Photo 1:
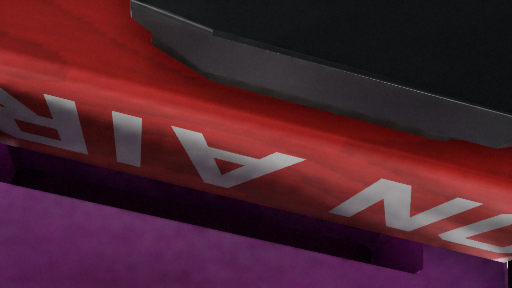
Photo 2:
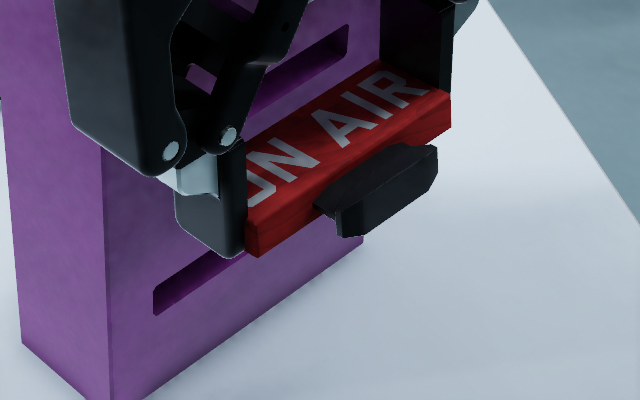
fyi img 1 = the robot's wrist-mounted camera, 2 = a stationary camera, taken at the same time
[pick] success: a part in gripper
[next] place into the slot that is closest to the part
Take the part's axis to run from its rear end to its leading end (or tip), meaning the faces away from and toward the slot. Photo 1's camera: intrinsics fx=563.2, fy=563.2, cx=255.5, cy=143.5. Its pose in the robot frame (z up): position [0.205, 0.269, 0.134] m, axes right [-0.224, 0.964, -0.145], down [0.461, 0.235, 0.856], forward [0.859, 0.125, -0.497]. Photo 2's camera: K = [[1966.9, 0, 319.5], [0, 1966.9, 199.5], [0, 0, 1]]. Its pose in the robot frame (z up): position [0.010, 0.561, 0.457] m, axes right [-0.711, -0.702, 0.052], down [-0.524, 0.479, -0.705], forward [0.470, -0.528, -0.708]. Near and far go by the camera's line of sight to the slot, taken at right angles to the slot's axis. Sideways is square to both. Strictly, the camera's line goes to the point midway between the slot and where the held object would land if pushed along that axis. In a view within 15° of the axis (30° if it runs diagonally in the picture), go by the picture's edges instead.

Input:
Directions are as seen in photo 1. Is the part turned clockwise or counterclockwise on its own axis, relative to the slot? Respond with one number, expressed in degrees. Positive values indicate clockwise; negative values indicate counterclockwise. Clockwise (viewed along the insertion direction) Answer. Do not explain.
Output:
0
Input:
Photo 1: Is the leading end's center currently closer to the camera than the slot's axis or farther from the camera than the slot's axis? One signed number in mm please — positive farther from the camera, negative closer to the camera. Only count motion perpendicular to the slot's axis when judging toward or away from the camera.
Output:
-1
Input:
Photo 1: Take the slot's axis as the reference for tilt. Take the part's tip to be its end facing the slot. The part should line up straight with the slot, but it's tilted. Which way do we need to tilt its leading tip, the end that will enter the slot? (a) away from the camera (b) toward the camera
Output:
b
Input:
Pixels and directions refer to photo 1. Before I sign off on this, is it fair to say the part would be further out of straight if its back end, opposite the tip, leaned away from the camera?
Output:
No
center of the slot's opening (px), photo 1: (214, 192)
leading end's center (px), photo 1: (267, 165)
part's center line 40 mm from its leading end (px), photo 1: (386, 15)
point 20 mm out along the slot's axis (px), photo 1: (238, 135)
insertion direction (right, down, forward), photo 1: [-0.22, 0.46, 0.86]
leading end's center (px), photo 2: (283, 133)
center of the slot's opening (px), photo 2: (253, 98)
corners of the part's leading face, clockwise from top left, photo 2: (178, 180), (377, 55), (379, 90), (183, 217)
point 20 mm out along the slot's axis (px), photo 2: (304, 135)
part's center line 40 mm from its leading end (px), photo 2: (392, 193)
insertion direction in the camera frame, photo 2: [-0.71, -0.52, 0.47]
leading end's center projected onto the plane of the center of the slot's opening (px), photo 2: (239, 101)
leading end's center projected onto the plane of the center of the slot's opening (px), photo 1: (242, 209)
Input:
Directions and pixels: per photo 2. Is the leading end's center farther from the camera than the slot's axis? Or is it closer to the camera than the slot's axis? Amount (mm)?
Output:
closer, 5 mm
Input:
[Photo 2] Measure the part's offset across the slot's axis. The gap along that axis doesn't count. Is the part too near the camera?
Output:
Yes
